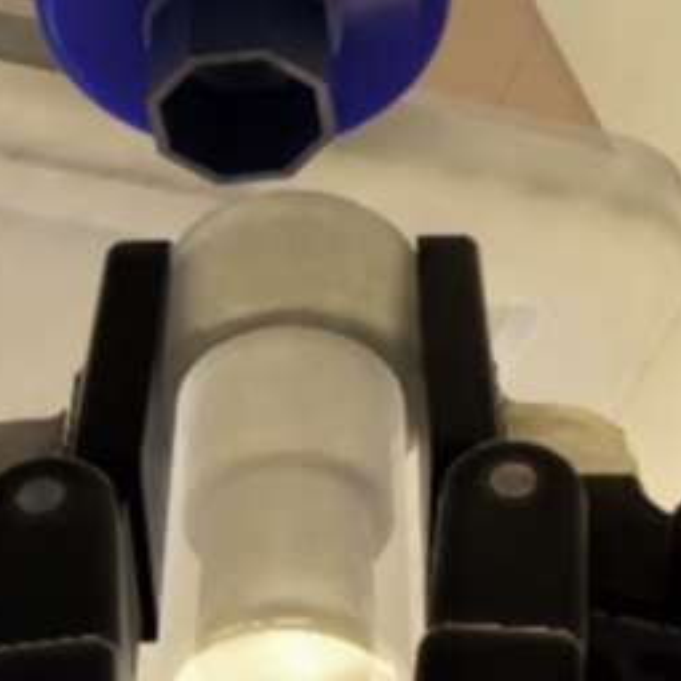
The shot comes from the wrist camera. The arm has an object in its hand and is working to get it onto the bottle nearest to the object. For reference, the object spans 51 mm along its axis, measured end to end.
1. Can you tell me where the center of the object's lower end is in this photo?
(293, 291)
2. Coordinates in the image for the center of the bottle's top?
(241, 119)
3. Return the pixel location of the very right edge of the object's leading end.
(425, 292)
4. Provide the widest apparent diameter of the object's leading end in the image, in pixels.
264 px
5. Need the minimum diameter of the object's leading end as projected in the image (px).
197 px
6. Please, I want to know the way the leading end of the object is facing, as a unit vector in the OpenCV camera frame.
[-0.03, -0.57, 0.82]
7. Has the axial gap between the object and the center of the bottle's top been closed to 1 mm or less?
No
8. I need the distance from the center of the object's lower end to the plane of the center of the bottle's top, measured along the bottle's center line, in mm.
25 mm
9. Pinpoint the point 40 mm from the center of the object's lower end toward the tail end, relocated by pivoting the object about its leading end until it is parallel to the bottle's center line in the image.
(297, 630)
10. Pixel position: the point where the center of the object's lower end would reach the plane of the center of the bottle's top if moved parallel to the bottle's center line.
(292, 127)
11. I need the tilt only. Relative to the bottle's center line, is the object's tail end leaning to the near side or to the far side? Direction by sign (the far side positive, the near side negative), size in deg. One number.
-7
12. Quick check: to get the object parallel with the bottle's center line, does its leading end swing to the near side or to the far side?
Near side
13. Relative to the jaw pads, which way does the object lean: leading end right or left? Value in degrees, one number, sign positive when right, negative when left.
0
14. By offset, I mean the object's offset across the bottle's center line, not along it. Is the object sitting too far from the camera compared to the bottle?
Yes
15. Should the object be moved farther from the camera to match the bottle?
No
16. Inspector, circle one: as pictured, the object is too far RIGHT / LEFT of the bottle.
Right
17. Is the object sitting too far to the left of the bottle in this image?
No
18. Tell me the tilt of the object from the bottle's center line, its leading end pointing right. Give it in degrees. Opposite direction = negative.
1
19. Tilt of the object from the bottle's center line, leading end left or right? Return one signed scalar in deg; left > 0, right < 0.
-1
